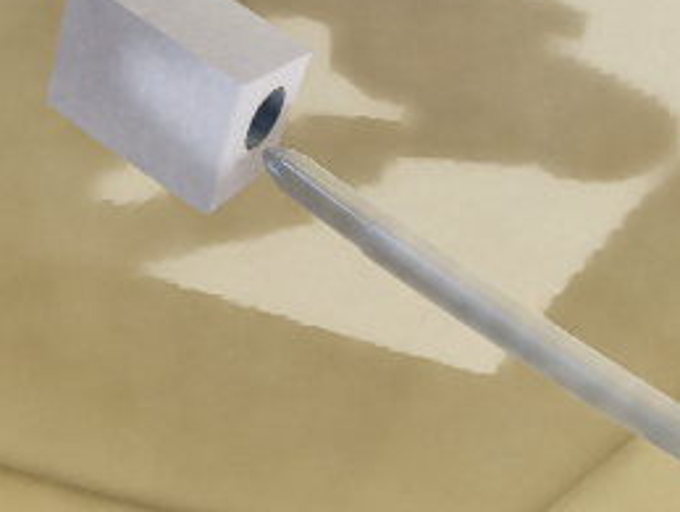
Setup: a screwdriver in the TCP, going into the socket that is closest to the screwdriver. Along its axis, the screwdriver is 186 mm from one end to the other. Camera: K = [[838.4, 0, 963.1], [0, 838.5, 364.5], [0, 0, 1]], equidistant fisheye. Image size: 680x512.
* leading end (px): (264, 151)
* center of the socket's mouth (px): (265, 118)
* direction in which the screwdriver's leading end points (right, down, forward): [-0.76, -0.52, -0.39]
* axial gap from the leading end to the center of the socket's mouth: 3.4 mm
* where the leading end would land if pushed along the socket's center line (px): (247, 140)

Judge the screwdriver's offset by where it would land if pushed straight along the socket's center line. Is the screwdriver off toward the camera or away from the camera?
toward the camera

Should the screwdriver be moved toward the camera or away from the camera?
away from the camera

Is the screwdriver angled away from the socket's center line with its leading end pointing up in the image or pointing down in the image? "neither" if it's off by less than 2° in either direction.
up

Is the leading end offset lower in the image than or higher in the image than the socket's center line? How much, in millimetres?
3.9 mm lower

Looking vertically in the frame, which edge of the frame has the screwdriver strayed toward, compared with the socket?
The bottom edge

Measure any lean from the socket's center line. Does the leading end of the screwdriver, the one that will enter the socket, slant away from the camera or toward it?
away
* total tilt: 6°
